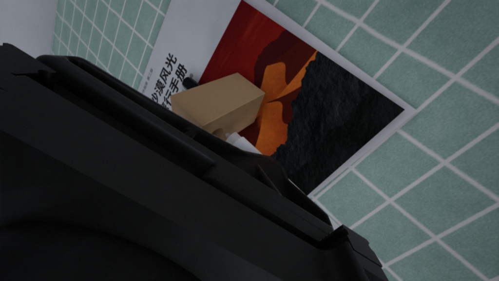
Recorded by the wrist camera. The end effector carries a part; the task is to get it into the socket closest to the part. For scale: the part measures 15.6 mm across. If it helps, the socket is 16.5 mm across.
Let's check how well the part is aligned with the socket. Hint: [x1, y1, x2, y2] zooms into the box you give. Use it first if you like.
[180, 90, 280, 190]
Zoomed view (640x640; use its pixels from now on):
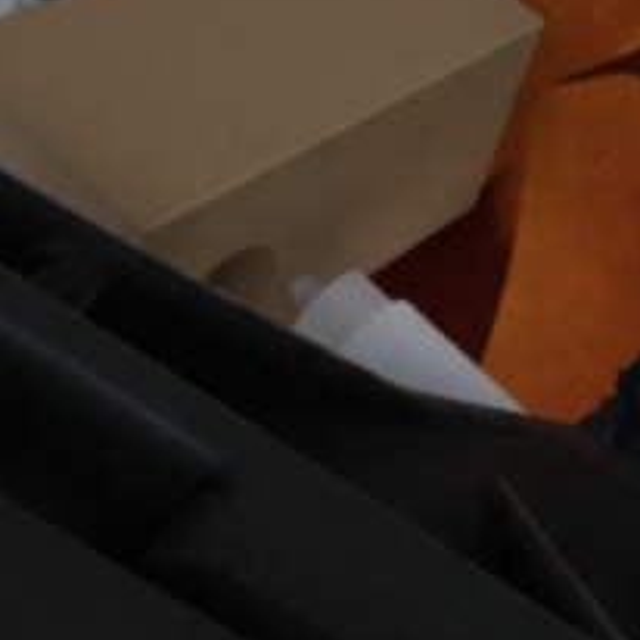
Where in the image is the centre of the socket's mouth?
[227, 296]
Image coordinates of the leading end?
[294, 278]
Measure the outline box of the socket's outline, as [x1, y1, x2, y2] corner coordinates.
[176, 245, 275, 346]
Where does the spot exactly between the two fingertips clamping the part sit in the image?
[555, 503]
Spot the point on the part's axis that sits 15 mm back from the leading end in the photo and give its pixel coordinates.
[374, 354]
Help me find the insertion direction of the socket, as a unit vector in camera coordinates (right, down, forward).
[-0.72, -0.63, 0.28]
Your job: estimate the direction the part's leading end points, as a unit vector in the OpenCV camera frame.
[-0.72, -0.66, 0.22]
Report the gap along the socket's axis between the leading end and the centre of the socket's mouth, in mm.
3.2 mm
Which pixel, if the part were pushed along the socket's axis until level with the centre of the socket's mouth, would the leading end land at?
[277, 263]
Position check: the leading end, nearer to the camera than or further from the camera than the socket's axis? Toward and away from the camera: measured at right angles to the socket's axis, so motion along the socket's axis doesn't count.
Further
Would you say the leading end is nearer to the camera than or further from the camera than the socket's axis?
Further
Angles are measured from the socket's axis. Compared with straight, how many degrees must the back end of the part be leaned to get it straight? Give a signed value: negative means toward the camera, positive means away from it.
-4°
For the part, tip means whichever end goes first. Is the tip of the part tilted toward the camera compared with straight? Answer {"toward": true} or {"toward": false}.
{"toward": true}
